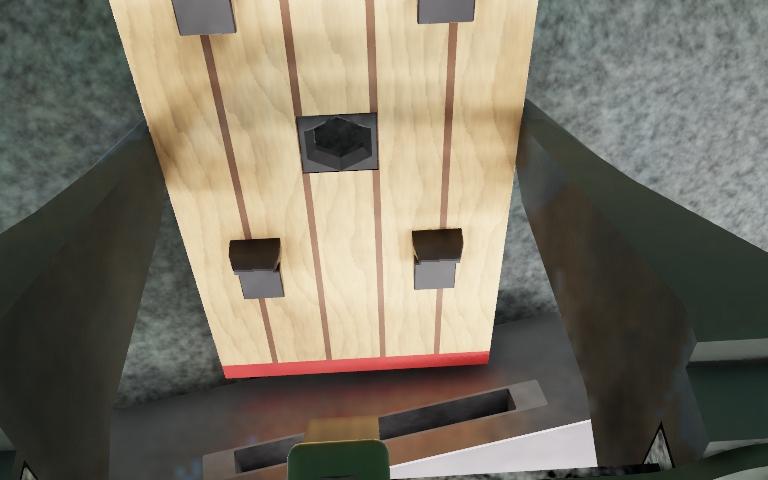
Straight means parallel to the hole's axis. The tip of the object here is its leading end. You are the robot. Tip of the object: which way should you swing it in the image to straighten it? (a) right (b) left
a
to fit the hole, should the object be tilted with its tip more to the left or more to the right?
right
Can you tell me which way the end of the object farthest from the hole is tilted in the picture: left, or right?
Right
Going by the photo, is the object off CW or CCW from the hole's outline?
It's off 8.8° CW.
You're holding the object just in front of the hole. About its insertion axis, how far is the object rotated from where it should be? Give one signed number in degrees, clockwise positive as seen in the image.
+8.8°
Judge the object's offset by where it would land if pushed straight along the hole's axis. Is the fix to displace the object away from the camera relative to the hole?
No
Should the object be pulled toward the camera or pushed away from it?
pulled
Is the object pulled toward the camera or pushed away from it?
pushed
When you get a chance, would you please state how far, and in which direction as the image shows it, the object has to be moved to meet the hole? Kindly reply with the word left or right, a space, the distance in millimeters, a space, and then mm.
right 1.7 mm
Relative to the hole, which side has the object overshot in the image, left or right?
Left
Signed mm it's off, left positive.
1.7 mm
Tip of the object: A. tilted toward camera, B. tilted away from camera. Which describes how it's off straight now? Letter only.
B
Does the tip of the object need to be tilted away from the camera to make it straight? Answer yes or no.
no
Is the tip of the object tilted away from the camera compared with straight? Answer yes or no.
yes
